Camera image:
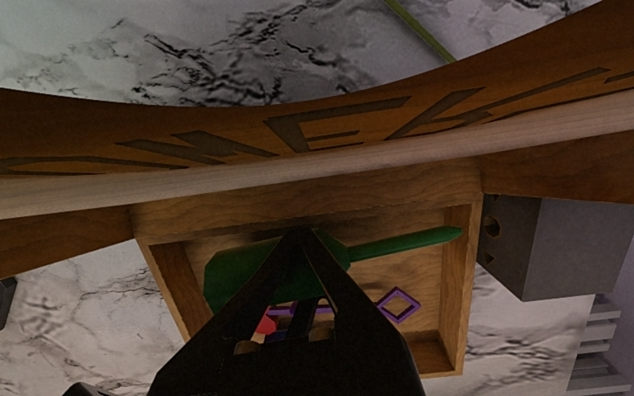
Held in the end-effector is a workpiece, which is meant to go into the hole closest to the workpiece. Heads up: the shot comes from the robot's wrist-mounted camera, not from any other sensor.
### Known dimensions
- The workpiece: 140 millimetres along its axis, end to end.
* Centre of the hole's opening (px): (491, 226)
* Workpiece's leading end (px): (460, 230)
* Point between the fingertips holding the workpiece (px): (310, 254)
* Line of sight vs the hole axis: 56°
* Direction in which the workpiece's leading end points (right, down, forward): [0.96, -0.24, -0.11]
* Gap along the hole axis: 19.5 mm
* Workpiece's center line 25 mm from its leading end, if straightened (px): (414, 236)
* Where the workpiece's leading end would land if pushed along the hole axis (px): (497, 225)
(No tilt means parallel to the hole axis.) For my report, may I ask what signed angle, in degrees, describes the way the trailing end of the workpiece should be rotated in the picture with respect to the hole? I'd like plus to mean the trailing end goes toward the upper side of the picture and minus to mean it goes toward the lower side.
+5°
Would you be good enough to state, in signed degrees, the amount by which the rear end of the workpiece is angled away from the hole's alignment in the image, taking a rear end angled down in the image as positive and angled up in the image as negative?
+5°
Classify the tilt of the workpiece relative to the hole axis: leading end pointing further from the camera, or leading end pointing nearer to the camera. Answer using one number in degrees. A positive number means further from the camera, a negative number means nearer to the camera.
-5
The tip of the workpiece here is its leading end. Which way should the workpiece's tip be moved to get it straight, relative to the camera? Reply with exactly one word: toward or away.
away
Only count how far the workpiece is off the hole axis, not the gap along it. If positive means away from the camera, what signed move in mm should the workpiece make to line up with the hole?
+4.8 mm
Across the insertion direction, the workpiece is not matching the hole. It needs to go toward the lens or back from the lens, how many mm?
Back from the lens, 4.8 mm.
